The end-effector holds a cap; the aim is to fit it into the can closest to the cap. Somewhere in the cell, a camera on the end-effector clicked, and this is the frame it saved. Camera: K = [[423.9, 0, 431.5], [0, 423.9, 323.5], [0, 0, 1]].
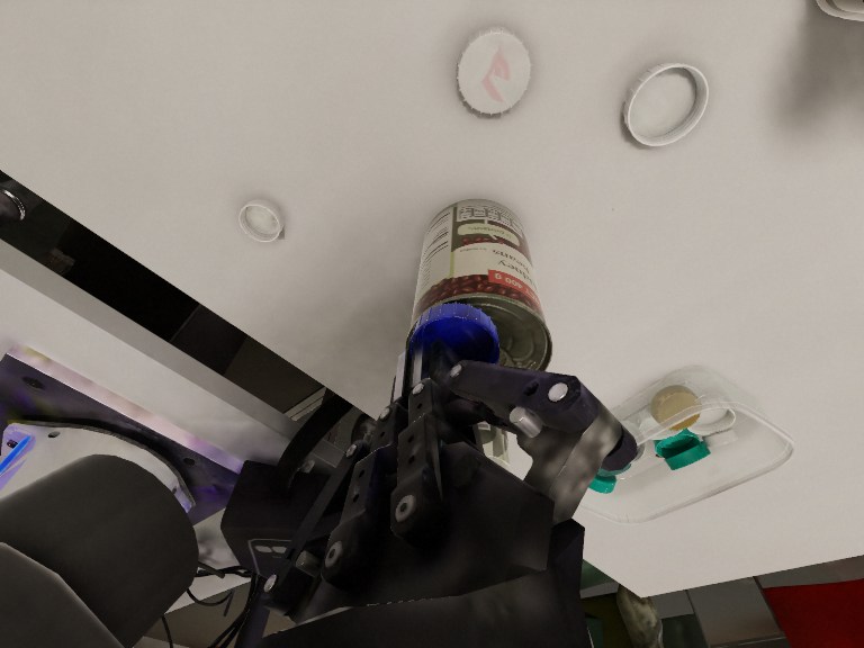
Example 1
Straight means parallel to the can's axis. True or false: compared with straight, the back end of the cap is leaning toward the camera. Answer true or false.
true
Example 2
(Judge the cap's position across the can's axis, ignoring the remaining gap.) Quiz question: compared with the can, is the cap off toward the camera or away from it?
Toward it
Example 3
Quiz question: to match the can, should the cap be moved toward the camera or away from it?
Away from it
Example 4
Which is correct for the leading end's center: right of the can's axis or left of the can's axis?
left
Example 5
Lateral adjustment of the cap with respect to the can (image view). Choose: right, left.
Right
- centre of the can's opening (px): [478, 355]
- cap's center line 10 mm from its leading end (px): [454, 350]
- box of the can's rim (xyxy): [407, 298, 550, 401]
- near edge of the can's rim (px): [479, 297]
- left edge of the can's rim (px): [407, 354]
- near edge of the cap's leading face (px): [454, 301]
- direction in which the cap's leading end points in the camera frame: [0.10, -0.60, 0.79]
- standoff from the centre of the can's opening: 0.0111 m
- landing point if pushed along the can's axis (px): [455, 321]
